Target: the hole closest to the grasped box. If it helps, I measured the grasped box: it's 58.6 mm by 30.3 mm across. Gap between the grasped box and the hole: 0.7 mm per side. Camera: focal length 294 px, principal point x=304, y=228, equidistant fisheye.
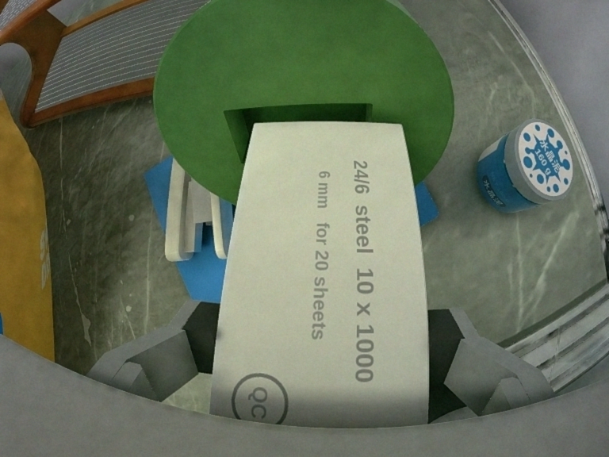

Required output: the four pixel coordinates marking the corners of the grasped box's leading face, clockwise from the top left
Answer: x=253, y=122, x=402, y=123, x=390, y=170, x=266, y=168

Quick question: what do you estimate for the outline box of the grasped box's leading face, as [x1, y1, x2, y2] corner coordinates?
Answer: [253, 122, 402, 170]

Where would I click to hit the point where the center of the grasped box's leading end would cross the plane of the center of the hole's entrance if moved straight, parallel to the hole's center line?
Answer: x=328, y=143

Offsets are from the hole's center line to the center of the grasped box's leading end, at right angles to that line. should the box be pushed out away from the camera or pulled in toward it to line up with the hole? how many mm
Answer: pulled in toward the camera, 3.3 mm

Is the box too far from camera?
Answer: Yes

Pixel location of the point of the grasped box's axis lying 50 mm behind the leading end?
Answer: x=325, y=257

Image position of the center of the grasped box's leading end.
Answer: x=328, y=146

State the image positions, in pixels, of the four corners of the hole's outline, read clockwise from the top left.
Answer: x=222, y=110, x=372, y=103, x=368, y=161, x=241, y=163

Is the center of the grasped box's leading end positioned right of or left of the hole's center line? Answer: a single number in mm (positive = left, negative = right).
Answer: -12.5

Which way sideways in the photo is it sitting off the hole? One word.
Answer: right

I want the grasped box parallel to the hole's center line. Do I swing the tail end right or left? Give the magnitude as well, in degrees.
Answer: left, 1°

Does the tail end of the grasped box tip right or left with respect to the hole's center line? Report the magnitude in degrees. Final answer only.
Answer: right, 1°

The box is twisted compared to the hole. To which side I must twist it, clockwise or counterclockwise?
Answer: Counterclockwise

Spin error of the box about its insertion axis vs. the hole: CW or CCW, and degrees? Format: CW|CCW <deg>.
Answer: CW 2

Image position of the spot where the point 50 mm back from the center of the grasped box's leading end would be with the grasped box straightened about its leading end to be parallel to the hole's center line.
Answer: x=325, y=251

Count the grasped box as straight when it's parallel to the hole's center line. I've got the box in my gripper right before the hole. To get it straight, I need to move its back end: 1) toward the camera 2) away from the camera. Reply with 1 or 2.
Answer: 1

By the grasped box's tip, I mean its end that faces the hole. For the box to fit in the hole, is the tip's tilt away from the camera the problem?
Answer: No

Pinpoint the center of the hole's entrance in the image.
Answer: x=299, y=135

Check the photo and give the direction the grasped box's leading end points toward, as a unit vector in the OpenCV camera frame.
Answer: [0.06, -0.90, 0.44]
